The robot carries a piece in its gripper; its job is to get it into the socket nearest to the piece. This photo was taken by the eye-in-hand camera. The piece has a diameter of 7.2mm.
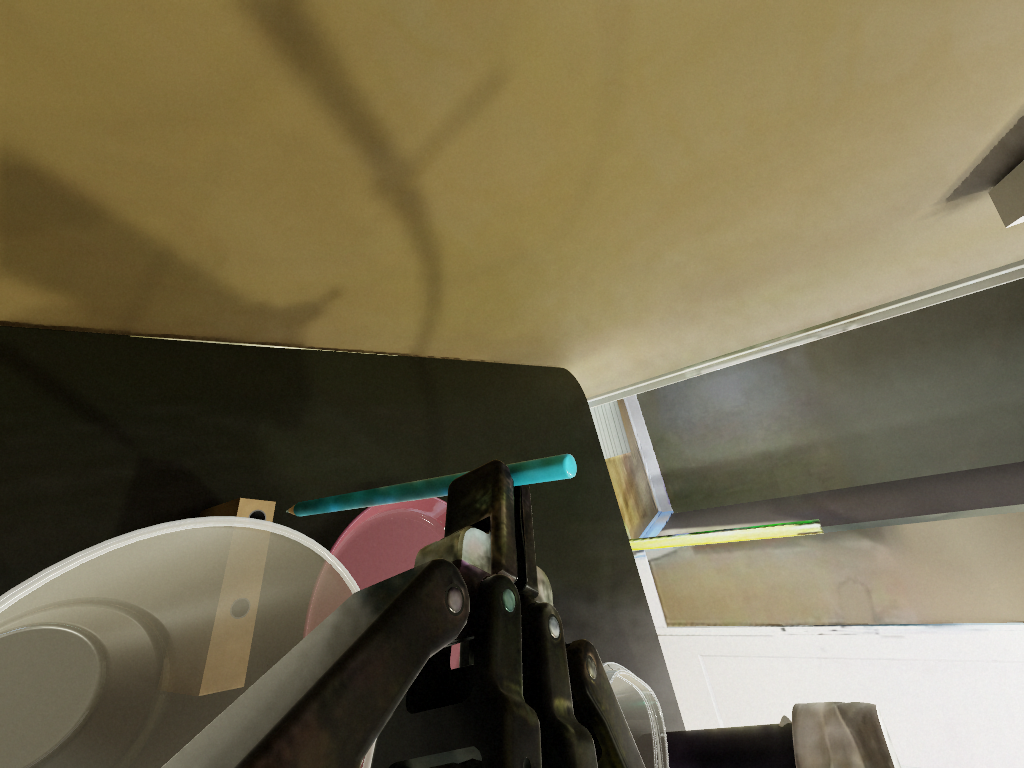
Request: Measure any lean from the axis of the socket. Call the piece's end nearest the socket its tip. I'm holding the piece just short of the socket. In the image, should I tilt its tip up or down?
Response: Down
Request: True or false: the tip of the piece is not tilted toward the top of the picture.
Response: False
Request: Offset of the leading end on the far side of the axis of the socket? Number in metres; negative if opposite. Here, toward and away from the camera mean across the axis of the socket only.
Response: +0.0053
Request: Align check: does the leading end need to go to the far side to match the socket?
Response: no
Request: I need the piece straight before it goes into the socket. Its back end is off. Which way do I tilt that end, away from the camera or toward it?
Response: Away from the camera.
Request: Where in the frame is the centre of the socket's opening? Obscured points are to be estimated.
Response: (257, 518)
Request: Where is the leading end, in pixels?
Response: (286, 511)
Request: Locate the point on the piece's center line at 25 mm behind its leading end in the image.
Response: (310, 507)
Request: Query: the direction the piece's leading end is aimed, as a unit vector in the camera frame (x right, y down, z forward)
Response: [-0.78, 0.25, 0.57]
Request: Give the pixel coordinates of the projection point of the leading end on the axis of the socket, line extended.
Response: (276, 513)
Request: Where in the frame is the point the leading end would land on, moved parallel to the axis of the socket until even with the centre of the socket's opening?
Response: (267, 516)
